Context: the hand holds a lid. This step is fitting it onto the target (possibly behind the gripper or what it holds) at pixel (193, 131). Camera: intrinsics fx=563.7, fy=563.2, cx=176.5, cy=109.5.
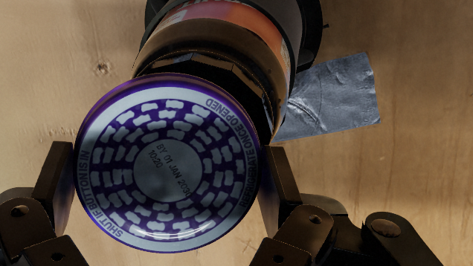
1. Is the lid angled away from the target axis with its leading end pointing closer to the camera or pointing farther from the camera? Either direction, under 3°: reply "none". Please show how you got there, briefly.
If it were straight, the lid would be seen about 34° from end-on
It's seen about 24° from end-on
Its tail end leans 34 - 24 = 10° closer to the camera, so its leading end points farther from the camera
Final answer: Farther

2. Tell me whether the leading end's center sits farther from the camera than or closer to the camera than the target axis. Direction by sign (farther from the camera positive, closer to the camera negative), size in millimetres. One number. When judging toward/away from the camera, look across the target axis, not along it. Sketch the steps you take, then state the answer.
Leading end at [167, 162], target at [193, 131]
Gap along the axis ≈ 23.9 mm
Pushed straight on, it lands at [180, 130]
Its miss has a component of 3.9 px farther from the camera
Scale that way ≈ 2.18 px/mm
Offset = 3.9 / 2.18 = 1.8 mm
Final answer: 1.8

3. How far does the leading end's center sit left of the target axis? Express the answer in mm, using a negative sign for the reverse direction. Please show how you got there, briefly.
Leading end at [167, 162], target at [193, 131]
Gap along the axis ≈ 23.9 mm
Pushed straight on, it lands at [180, 130]
Its miss has a component of 12.9 px left
Scale that way ≈ 2.53 px/mm
Offset = 12.9 / 2.53 = 5.1 mm
Final answer: 5.1

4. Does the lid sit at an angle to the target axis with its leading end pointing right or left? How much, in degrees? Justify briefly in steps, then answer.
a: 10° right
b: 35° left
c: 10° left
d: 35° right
Leading end at [167, 162]
10 mm back along its center line: [168, 174]
If it were straight, that would be at [161, 177]
The difference has a component of 5.1 px right
At about 2.92 px/mm, that's 5.1 / 2.92 = 1.7 mm
Its tail end leans asin(1.7 / 10) = 10° that way, so its leading end points left
Final answer: c

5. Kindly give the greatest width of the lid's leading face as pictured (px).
187

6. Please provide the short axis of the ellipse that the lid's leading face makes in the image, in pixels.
170

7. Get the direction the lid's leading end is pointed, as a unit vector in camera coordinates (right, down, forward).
[-0.03, -0.33, 0.94]

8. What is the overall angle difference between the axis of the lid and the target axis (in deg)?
15
